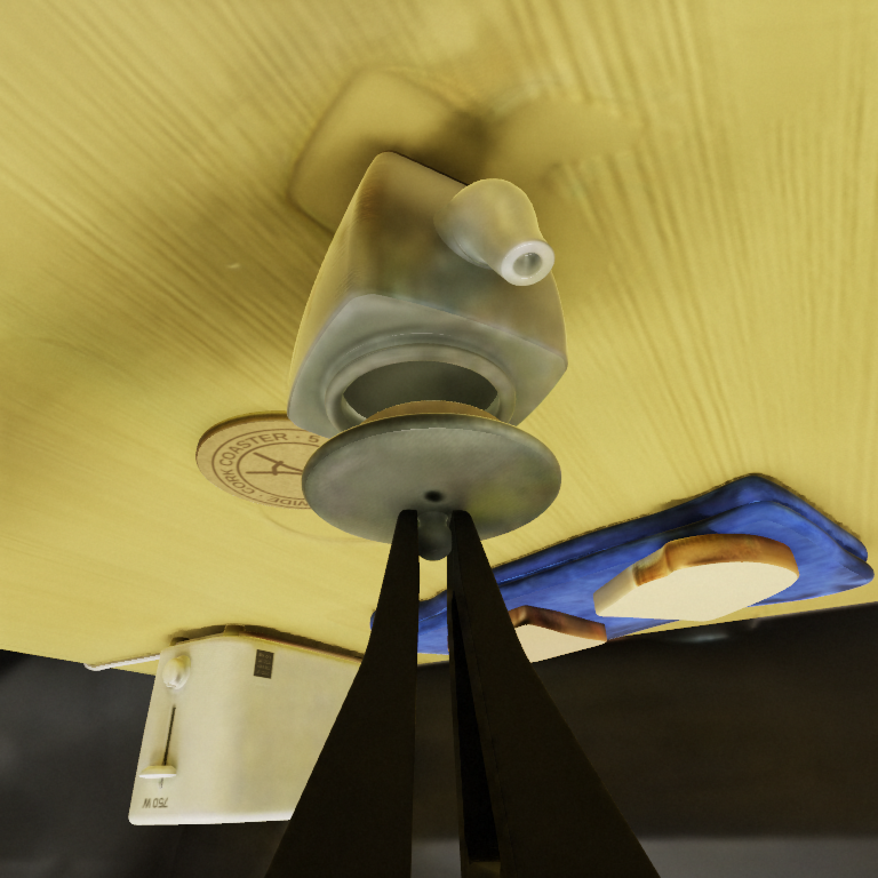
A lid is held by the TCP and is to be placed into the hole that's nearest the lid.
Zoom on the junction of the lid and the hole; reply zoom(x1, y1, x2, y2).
zoom(160, 190, 580, 610)
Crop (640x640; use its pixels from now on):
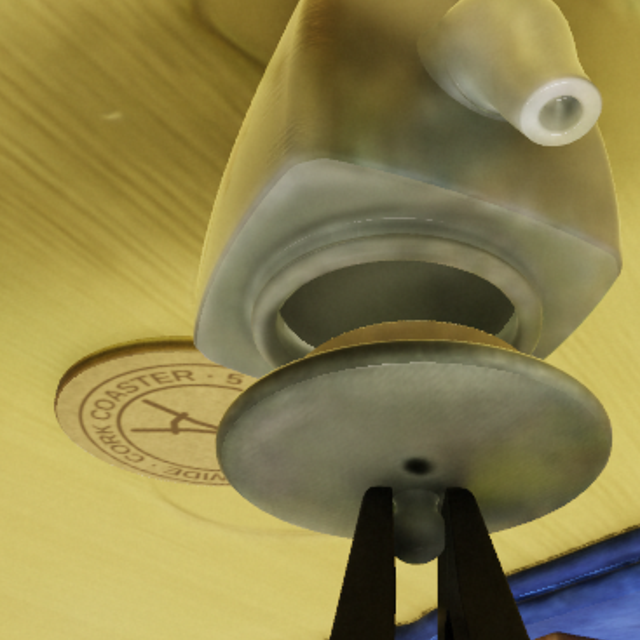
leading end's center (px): (413, 391)
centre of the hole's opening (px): (398, 340)
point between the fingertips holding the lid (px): (415, 504)
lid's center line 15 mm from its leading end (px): (415, 482)
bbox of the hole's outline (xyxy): [274, 263, 522, 401]
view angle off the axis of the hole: 56.0°
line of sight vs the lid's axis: 57.9°
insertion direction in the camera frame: [-0.02, -0.85, 0.52]
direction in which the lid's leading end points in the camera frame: [-0.03, -0.84, 0.54]
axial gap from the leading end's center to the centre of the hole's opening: 15.3 mm
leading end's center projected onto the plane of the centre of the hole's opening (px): (411, 308)
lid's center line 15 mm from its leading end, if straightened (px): (415, 483)
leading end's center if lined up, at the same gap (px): (399, 420)
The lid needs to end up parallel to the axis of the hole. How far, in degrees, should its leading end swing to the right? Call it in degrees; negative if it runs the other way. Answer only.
0.1
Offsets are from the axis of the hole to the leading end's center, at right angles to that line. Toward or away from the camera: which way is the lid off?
Toward the camera
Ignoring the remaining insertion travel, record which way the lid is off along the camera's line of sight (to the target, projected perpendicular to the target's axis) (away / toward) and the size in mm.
Toward, 9.0 mm
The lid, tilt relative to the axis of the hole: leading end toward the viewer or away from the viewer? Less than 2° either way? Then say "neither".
neither
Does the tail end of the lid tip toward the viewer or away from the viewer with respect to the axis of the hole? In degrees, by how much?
1.4° toward
